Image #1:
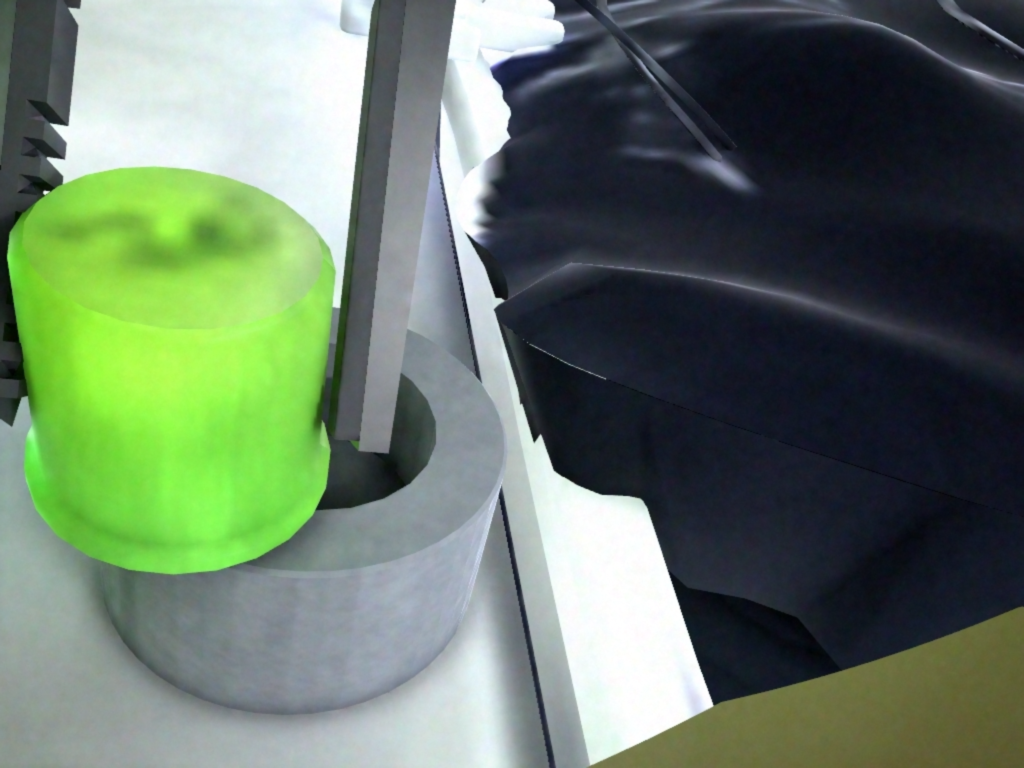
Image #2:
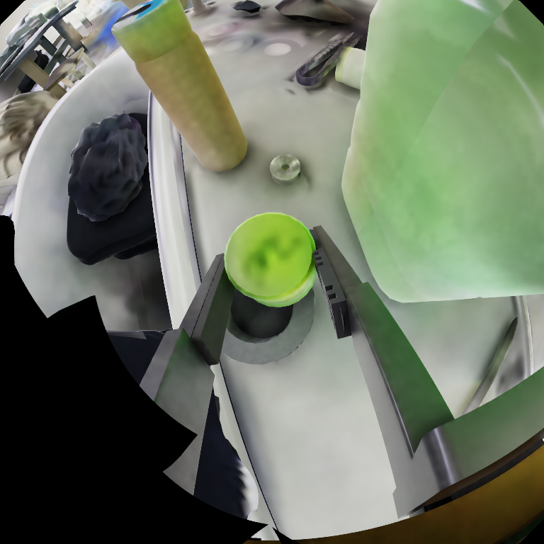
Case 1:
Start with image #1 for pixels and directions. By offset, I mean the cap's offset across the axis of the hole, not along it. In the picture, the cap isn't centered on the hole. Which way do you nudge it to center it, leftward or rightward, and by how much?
Rightward, 16.3 mm

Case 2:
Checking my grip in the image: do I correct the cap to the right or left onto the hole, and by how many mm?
Right, 16.3 mm

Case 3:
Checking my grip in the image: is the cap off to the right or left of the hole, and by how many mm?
Left, 16.3 mm

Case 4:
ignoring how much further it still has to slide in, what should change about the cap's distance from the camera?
make it farther

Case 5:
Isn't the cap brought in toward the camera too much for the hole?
Yes

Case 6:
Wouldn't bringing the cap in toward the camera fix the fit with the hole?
No

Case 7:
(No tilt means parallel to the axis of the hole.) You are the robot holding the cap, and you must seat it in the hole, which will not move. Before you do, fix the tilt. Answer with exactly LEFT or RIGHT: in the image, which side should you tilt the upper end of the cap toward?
LEFT

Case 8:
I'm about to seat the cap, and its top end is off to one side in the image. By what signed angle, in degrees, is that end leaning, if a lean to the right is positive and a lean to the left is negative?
2°

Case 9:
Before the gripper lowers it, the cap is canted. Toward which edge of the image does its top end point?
Right

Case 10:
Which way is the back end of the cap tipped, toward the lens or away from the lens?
Toward the lens

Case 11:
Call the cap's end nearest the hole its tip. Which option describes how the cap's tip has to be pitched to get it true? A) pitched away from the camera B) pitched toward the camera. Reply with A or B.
B
